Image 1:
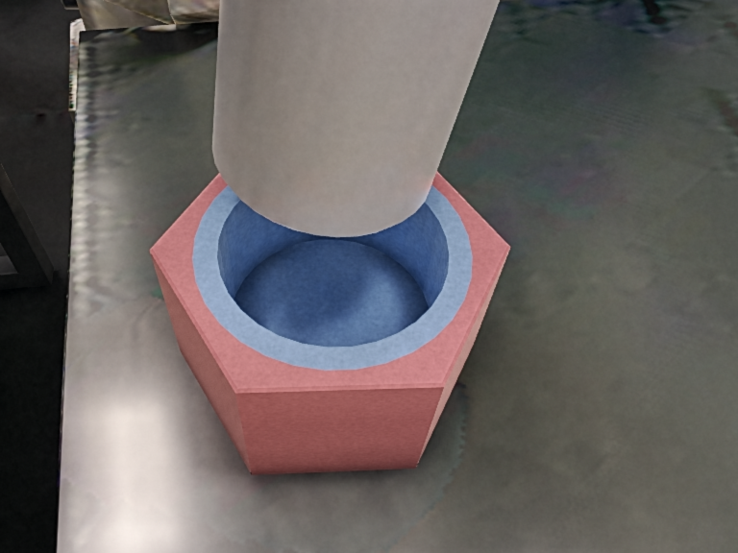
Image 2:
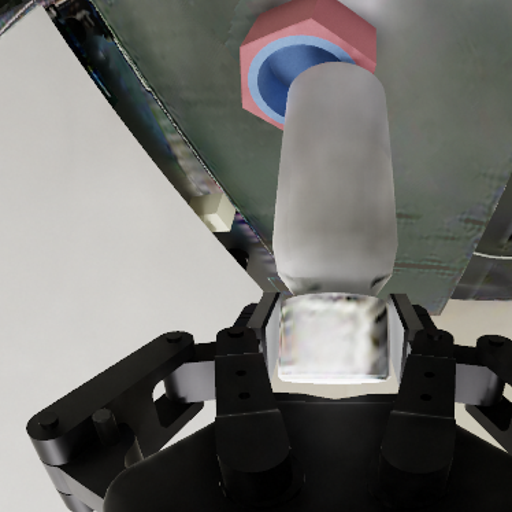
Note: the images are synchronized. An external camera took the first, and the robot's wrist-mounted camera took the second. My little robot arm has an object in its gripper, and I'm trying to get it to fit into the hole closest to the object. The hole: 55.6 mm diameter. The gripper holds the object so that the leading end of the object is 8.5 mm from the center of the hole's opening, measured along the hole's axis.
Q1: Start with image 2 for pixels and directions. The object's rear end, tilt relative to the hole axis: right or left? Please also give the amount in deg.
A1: Right, 6°

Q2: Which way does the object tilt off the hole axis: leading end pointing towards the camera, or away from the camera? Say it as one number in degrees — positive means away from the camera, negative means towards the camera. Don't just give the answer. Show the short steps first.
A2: If it were straight, the object would be seen about 35° from end-on
It's seen about 44° from end-on
Its rear end leans 44 - 35 = 9° away from the camera, so its leading end points towards the camera
Answer: -9

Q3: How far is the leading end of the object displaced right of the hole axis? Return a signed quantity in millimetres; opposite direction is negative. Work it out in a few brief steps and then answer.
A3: Leading end at (336, 95), hole at (304, 86)
Gap along the axis ≈ 8.5 mm
Pushed straight in, it lands at (337, 87)
Its miss has a component of 33.1 px right
Scale that way ≈ 1.73 px/mm
Offset = 33.1 / 1.73 = 19.1 mm
Answer: 19.1
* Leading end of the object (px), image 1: (323, 165)
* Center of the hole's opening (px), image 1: (334, 247)
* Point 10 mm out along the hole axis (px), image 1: (335, 219)
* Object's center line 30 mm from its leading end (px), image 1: (345, 57)
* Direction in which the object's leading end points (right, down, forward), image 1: [-0.21, 0.66, 0.73]
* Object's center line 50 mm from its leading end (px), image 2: (335, 168)
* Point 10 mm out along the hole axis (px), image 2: (301, 95)
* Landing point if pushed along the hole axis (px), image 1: (322, 188)
